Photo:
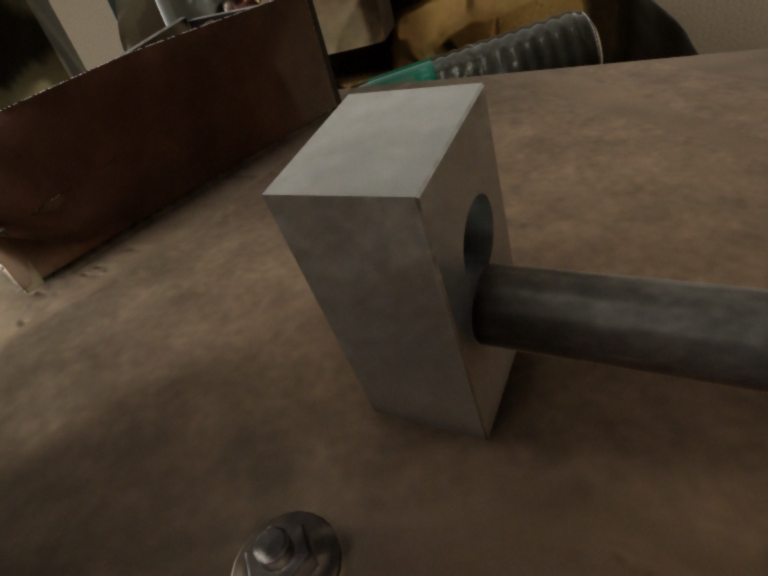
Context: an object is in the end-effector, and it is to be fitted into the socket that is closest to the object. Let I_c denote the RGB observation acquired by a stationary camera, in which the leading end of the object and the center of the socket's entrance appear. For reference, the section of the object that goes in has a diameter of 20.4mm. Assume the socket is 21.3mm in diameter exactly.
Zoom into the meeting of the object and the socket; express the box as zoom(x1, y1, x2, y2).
zoom(328, 40, 768, 480)
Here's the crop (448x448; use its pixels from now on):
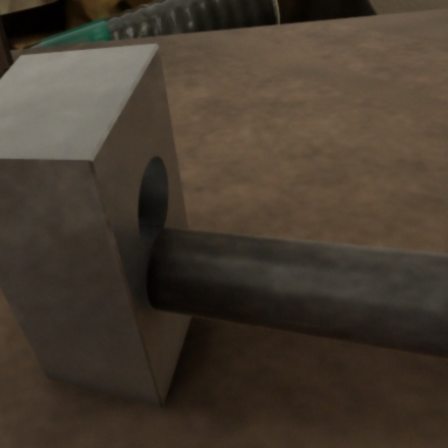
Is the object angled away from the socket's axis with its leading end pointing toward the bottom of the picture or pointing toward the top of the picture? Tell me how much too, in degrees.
Up, 1°
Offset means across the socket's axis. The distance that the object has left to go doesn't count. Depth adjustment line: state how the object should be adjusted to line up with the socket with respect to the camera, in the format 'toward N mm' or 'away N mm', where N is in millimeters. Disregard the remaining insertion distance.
toward 6 mm
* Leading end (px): (160,268)
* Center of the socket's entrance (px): (154,202)
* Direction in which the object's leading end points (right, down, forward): [-0.87, -0.12, 0.48]
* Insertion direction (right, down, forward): [-0.88, -0.09, 0.47]
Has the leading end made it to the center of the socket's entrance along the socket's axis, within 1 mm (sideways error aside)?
Yes
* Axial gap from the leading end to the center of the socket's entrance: 1 mm
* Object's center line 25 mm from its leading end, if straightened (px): (271,280)
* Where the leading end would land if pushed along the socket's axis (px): (157,267)
